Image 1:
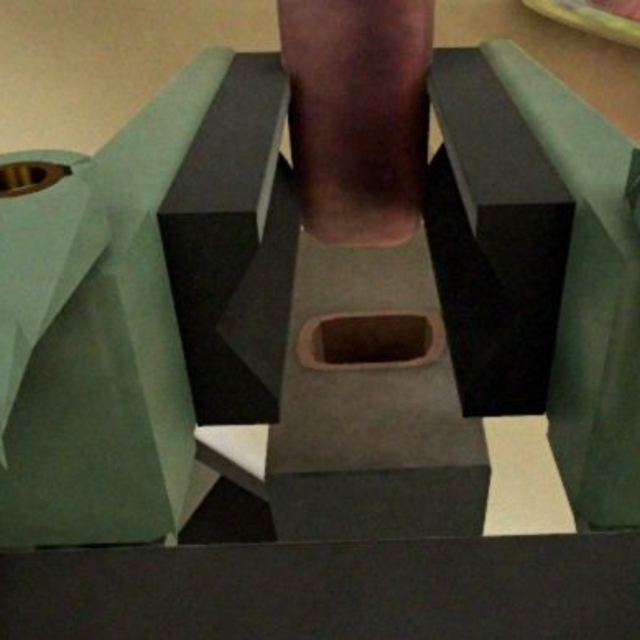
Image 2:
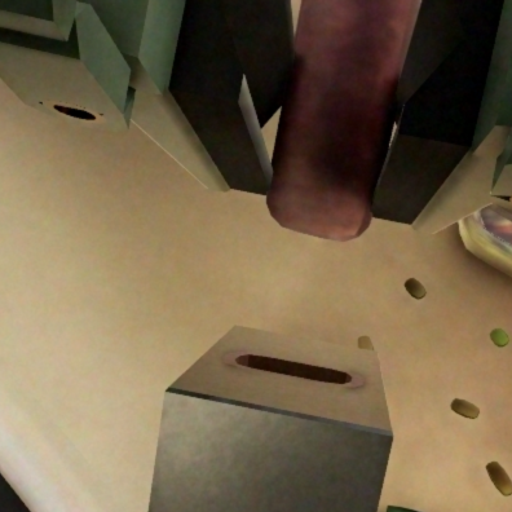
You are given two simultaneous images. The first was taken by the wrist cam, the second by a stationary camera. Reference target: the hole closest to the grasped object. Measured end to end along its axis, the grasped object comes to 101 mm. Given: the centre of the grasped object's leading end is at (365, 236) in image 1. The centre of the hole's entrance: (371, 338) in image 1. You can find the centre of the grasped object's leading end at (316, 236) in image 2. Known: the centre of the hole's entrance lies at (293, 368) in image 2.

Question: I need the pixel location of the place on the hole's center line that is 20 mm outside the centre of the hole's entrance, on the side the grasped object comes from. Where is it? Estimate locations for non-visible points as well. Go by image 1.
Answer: (367, 247)
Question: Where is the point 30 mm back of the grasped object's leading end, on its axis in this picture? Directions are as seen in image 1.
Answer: (359, 37)
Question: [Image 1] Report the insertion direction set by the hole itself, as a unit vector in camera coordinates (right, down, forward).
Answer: [0.04, 0.72, 0.69]
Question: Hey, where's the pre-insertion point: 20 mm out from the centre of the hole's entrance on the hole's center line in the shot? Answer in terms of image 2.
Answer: (313, 259)
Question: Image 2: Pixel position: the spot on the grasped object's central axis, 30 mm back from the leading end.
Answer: (352, 50)
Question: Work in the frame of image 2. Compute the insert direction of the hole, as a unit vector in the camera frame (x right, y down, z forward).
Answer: [-0.17, 0.96, 0.23]
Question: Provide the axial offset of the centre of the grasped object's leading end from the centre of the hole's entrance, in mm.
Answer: 24.0 mm
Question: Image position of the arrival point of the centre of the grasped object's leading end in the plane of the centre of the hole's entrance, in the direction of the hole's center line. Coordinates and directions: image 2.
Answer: (291, 371)
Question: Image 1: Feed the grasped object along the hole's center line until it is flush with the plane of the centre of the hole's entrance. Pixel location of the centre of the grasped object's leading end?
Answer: (371, 349)
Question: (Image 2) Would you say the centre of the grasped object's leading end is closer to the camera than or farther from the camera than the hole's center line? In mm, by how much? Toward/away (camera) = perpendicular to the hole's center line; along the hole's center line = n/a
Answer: Closer, 2.6 mm
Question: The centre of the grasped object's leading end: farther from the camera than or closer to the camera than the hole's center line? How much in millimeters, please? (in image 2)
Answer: Closer, 2.6 mm
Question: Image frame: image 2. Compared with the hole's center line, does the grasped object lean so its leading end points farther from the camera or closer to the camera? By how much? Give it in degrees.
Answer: 0 deg
